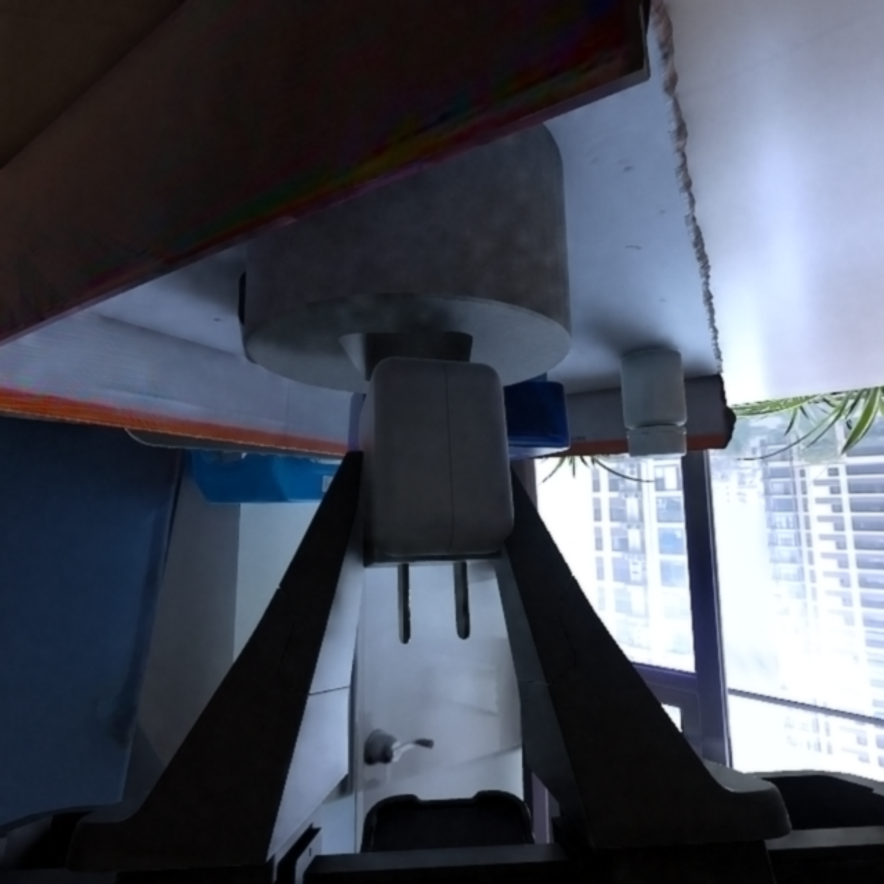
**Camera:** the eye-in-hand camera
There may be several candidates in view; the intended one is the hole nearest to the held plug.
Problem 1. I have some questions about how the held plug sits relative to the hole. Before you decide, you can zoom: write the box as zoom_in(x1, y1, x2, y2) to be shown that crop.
zoom_in(120, 260, 670, 810)
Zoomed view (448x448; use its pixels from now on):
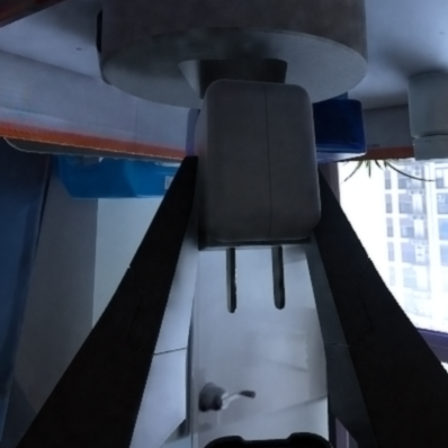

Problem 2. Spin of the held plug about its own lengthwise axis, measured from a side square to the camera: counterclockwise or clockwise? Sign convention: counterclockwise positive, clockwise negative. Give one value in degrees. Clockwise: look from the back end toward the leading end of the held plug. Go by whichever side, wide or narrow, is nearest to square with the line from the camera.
-13

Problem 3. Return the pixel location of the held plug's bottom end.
(246, 103)

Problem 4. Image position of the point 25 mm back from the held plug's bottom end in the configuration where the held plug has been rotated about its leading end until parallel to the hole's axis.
(247, 185)

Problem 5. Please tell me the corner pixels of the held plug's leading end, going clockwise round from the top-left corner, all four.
(212, 73), (306, 80), (270, 124), (197, 121)

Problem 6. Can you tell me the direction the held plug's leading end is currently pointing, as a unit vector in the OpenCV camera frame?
[-0.04, -0.96, 0.28]

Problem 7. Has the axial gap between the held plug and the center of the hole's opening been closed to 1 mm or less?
no

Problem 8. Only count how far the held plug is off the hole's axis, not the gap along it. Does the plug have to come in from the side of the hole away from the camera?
No

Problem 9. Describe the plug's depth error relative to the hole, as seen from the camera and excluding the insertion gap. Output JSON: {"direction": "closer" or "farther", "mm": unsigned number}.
{"direction": "closer", "mm": 7.2}

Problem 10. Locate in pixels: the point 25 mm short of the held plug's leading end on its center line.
(249, 184)

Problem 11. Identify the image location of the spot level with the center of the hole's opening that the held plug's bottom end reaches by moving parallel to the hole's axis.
(245, 76)

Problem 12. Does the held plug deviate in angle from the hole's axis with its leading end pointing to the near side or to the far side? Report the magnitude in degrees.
far side, 9°

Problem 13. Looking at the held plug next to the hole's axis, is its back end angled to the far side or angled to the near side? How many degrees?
near side, 9°

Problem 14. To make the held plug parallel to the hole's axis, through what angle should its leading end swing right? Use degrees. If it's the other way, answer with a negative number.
+1

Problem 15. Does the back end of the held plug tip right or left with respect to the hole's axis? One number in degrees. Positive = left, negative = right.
-1

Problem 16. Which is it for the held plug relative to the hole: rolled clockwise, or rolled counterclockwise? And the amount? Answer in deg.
clockwise, 15°

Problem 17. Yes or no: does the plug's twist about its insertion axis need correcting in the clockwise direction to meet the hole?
No

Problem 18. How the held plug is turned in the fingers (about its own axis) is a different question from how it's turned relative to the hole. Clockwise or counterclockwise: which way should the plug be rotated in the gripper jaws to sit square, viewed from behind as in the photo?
Counterclockwise

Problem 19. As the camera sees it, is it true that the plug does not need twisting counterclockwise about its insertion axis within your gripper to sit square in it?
No

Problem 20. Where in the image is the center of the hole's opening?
(237, 83)

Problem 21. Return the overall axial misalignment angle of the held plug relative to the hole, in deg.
9°
